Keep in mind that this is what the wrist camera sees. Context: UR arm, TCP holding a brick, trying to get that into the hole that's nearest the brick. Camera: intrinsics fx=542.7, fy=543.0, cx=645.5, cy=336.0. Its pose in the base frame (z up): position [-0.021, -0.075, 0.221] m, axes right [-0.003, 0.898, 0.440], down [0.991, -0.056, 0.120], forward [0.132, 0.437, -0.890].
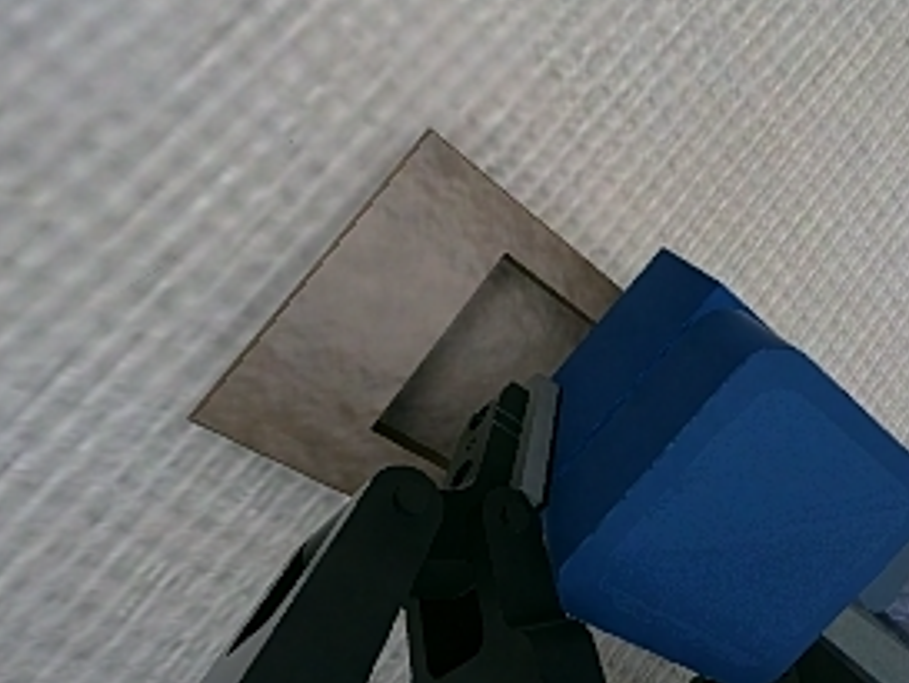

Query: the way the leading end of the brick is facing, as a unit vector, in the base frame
[-0.21, 0.16, -0.96]
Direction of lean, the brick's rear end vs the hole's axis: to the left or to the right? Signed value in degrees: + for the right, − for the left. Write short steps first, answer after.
Leading end at (667, 402)
50 mm back along its center line: (746, 513)
If it were straight, that would be at (786, 459)
The difference has a component of 34.1 px to the left
At about 4.12 px/mm, that's 34.1 / 4.12 = 8.3 mm
Its rear end leans asin(8.3 / 50) = 10° that way, so its leading end points to the right
Answer: -10
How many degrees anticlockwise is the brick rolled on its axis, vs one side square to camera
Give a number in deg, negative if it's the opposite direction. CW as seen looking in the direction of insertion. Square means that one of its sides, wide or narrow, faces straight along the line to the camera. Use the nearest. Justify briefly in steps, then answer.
Across its leading end, its midline runs from (596, 483) to (741, 317)
Square to the camera, that would run from (576, 467) to (757, 338)
So it's rolled about 16° anticlockwise
Answer: 16
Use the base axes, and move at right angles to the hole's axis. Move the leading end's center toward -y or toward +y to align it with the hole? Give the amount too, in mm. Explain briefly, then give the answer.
Move to the right ≈ -31.1 mm, along [0.00, 1.00, 0.00]
Move toward the bottom of the picture ≈ 2.4 mm, along [1.00, 0.00, 0.00]
y: -31.1 × 1.0 + 2.4 × 0.0 = -31.1 mm
Answer: -y, 31.1 mm
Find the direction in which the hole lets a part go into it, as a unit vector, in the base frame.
[0.00, 0.00, -1.00]
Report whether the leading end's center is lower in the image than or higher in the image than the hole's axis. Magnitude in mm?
Higher, 2.4 mm
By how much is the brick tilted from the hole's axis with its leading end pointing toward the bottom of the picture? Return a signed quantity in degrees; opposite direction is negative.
-12
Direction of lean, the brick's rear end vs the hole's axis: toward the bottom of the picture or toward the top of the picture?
Down
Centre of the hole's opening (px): (527, 394)
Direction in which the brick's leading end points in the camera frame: [-0.28, -0.33, 0.90]
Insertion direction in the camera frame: [-0.44, -0.12, 0.89]
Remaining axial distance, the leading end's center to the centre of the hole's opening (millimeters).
Unclear from this far: about 21 to 39 mm. A closer look would settle it.
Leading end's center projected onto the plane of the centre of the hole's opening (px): (617, 378)
